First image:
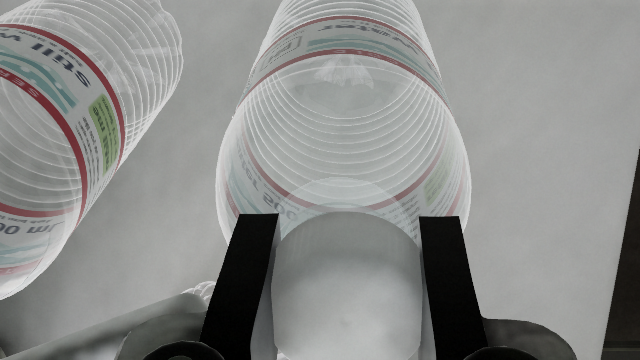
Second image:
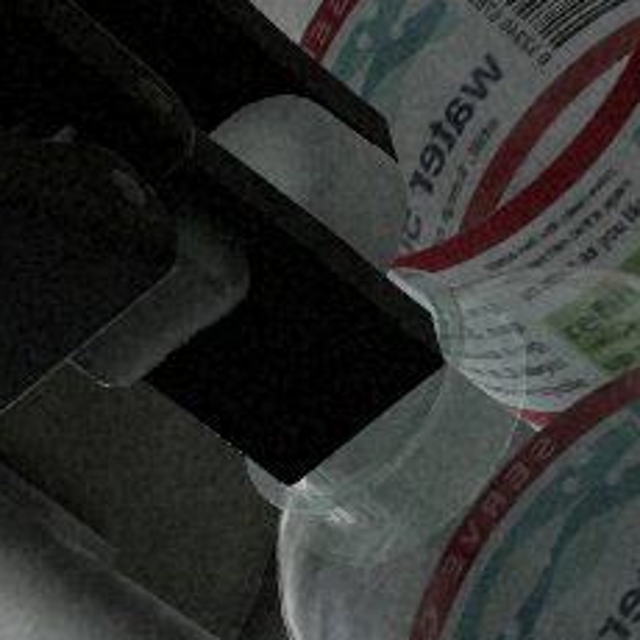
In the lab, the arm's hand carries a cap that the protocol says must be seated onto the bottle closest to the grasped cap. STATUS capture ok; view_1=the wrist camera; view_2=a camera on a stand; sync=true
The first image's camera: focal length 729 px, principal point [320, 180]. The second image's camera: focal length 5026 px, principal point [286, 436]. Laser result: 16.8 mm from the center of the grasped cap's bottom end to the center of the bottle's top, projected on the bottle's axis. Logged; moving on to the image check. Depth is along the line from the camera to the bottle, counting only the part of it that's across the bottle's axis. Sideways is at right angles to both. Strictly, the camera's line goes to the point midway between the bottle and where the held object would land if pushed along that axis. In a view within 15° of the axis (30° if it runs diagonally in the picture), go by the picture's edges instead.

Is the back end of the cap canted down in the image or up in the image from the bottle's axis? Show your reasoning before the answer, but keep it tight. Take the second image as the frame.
Leading end at [303, 265]
10 mm back along its center line: [234, 214]
If it were straight, that would be at [237, 212]
The difference has a component of 3.0 px down in the image
At about 10.23 px/mm, that's 3.0 / 10.23 = 0.3 mm
Its back end leans asin(0.3 / 10) = 2° that way, so its leading end points up in the image
=> down
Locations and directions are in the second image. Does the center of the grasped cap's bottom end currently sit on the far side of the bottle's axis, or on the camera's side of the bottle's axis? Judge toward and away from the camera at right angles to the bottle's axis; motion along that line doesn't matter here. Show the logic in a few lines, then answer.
The second image: leading end at [303, 265], bottle at [348, 386]
The first image: leading end at [347, 279], bottle at [338, 268]
Let g be the gap along the axis, d the offset away from the second image's camera, and s the offset downward in the second image
s ≈ -6.7 mm
In the second image it looks 10.8 mm out along the axis: 0.82 g + 0.57 d = 10.8
In the first image it looks 1.6 mm across the axis (right is positive): -0.9 d + 0.44 s = 1.6
Solving: g = 16.7 mm, d = -5.1 mm
=> camera's side
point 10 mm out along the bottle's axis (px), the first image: [338, 296]
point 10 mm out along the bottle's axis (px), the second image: [284, 335]
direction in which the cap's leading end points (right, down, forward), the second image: [0.68, 0.49, 0.54]
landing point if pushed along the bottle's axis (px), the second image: [411, 352]
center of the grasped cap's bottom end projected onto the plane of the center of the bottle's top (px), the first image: [348, 232]
